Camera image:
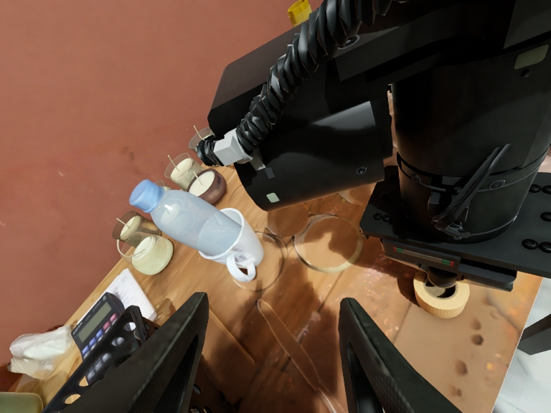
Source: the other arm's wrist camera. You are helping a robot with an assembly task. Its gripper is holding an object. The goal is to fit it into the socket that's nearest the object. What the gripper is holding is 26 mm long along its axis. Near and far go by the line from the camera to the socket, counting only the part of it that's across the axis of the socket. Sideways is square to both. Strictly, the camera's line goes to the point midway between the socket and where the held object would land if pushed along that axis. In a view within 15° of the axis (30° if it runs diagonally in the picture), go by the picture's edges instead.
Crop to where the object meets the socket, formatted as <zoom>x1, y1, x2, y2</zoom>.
<zoom>410, 220, 510, 320</zoom>
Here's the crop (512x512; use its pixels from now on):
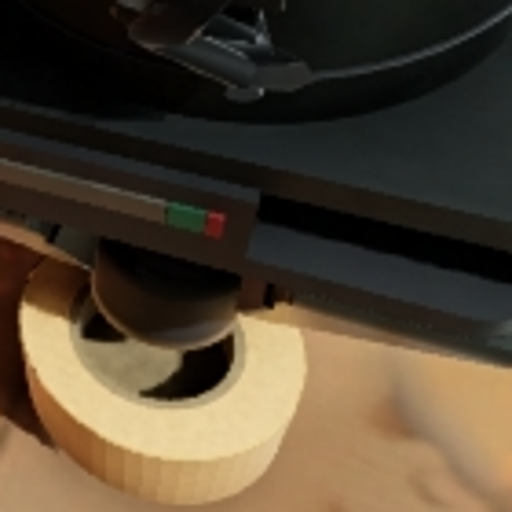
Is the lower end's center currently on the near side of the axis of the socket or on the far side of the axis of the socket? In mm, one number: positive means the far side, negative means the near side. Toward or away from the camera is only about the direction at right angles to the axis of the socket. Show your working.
Lower end at (163, 293), socket at (154, 334)
Gap along the axis ≈ 2.7 mm
Pushed straight in, it lands at (163, 297)
Its miss has a component of 38.0 px to the far side
Scale that way ≈ 5.28 px/mm
Offset = 38.0 / 5.28 = 7.2 mm
Answer: 7.2
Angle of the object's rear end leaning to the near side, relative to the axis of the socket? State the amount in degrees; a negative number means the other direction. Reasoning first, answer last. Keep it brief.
Lower end at (163, 293)
10 mm back along its center line: (167, 268)
If it were straight, that would be at (165, 275)
The difference has a component of 7.6 px to the far side
At about 5.39 px/mm, that's 7.6 / 5.39 = 1.4 mm
Its rear end leans asin(1.4 / 10) = 8° that way, so its lower end points to the near side
Answer: -8
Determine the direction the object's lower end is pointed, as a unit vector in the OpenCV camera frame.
[0.40, 0.65, 0.65]
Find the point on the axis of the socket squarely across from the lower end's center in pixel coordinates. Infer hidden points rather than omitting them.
(154, 330)
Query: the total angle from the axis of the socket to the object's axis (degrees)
8
